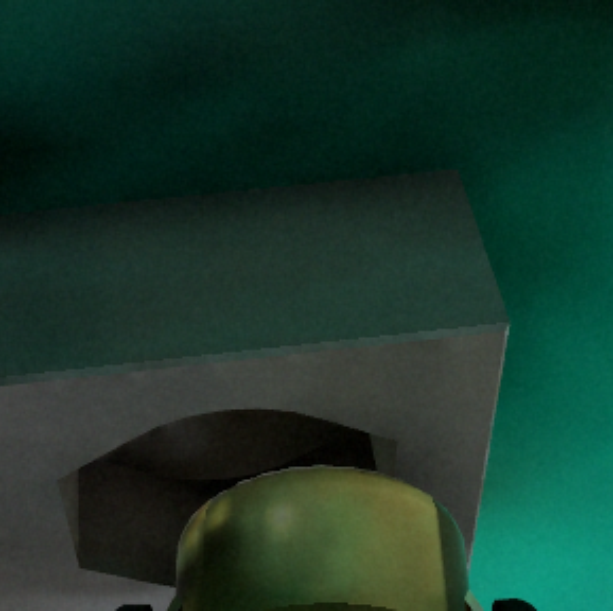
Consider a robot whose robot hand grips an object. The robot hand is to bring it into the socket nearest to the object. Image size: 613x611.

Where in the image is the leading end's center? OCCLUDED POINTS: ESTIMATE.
(319, 532)
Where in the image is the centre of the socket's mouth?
(232, 506)
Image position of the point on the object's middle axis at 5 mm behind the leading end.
(321, 580)
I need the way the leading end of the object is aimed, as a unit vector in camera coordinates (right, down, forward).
[-0.01, -0.74, 0.67]
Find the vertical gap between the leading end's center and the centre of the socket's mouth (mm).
2.1 mm
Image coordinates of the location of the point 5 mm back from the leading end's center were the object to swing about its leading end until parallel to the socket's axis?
(327, 579)
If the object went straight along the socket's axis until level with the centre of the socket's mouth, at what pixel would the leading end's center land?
(316, 514)
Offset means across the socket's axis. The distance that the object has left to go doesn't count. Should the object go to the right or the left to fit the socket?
It should go to the left.
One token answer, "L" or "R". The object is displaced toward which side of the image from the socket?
R
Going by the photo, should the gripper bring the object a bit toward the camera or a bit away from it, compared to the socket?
A bit toward the camera, 3.3 mm.
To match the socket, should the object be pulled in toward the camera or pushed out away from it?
Pulled in
